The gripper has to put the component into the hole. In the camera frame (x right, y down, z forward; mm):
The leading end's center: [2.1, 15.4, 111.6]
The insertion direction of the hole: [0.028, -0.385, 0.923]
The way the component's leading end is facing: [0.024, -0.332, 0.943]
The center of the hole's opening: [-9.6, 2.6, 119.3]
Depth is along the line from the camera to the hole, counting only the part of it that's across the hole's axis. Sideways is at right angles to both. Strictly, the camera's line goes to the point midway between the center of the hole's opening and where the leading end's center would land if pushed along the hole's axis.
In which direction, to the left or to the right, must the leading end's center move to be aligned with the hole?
left
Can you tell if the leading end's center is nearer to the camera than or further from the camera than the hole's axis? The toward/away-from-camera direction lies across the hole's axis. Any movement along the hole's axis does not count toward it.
further
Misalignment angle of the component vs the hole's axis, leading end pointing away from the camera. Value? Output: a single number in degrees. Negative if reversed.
3
